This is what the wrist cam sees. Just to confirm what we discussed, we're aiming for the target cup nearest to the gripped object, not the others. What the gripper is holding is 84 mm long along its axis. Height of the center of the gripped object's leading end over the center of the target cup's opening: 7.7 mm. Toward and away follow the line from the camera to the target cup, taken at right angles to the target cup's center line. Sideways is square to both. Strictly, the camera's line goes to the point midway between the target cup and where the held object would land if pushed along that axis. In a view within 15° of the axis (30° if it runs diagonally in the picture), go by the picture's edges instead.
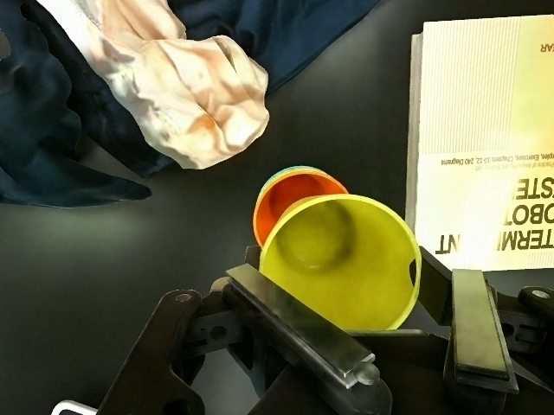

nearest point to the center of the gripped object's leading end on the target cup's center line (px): (306, 225)
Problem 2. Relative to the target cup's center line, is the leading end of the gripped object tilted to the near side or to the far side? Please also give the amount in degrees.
far side, 3.2°
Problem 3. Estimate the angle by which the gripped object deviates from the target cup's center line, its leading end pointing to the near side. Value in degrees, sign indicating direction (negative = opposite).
-3.2
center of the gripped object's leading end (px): (314, 234)
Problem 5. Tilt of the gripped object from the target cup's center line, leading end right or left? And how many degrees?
left, 2.2°
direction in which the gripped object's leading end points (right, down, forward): [-0.03, -0.15, 0.99]
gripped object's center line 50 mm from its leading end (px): (327, 254)
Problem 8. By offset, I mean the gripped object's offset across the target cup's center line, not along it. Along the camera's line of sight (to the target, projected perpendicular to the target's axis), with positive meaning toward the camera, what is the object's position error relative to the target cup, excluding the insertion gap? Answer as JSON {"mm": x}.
{"mm": -8}
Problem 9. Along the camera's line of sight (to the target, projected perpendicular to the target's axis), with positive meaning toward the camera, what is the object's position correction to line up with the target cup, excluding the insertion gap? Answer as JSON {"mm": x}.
{"mm": 8}
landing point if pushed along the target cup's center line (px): (313, 231)
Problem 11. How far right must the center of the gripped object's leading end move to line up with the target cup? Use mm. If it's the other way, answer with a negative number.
-3
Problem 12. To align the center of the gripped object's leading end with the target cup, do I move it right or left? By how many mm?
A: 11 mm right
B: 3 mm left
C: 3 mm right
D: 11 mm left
B
